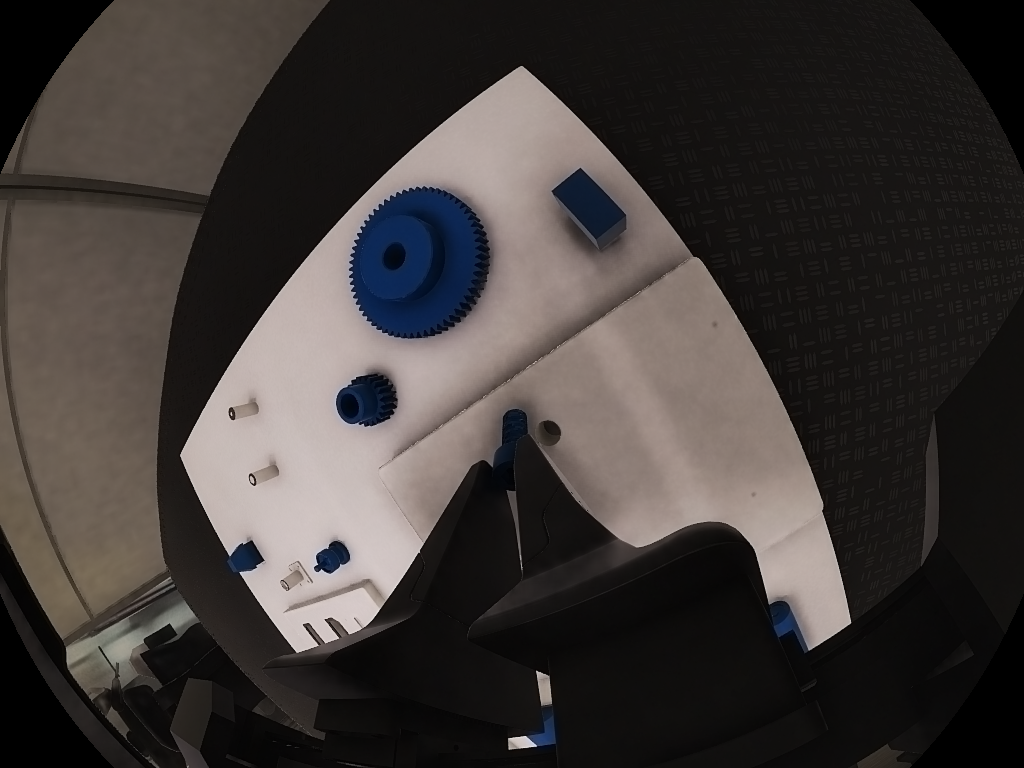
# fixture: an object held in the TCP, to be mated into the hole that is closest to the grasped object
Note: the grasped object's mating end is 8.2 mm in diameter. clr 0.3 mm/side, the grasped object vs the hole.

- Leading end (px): x=515, y=418
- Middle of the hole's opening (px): x=547, y=433
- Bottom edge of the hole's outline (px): x=547, y=445
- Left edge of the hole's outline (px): x=535, y=432
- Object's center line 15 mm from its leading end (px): x=515, y=446
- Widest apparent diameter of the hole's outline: 26 px
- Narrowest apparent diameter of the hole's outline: 24 px
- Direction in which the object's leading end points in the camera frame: [0.00, -0.52, 0.86]
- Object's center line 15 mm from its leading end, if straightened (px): x=500, y=429
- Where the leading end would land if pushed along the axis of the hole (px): x=517, y=416

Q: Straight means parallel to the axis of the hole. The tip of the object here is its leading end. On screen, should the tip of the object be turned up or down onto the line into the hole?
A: down

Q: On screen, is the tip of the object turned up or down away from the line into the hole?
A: up

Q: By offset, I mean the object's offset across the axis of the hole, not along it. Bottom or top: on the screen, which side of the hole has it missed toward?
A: top
